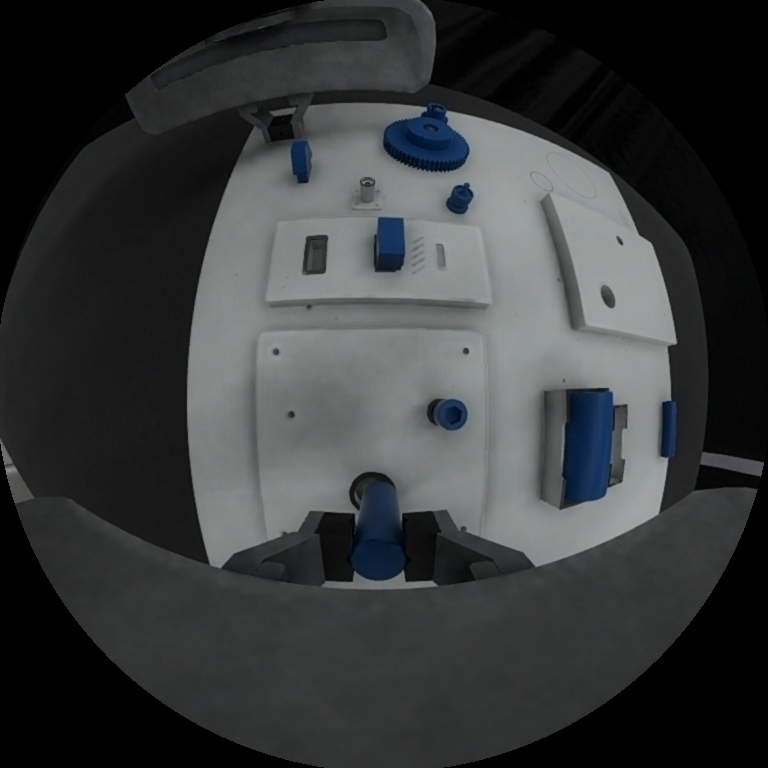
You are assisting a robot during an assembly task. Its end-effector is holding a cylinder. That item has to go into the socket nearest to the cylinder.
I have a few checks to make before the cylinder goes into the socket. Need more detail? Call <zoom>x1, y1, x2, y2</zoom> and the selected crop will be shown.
<zoom>330, 460, 450, 580</zoom>
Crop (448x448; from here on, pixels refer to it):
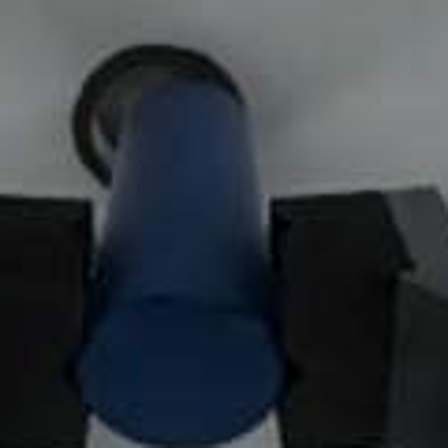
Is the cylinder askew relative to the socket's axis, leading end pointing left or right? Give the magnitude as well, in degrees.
4° right
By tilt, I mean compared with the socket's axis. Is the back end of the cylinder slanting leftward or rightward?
It slants leftward.
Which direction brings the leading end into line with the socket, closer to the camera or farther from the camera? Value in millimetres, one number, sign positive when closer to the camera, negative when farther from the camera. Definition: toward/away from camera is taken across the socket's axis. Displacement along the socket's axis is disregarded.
1
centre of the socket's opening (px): [160, 127]
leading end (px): [187, 139]
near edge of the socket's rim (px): [152, 63]
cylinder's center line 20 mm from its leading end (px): [185, 209]
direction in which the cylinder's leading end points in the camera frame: [0.00, 0.04, 1.00]
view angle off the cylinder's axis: 22°
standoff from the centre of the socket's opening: 3 mm
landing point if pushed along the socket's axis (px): [186, 129]
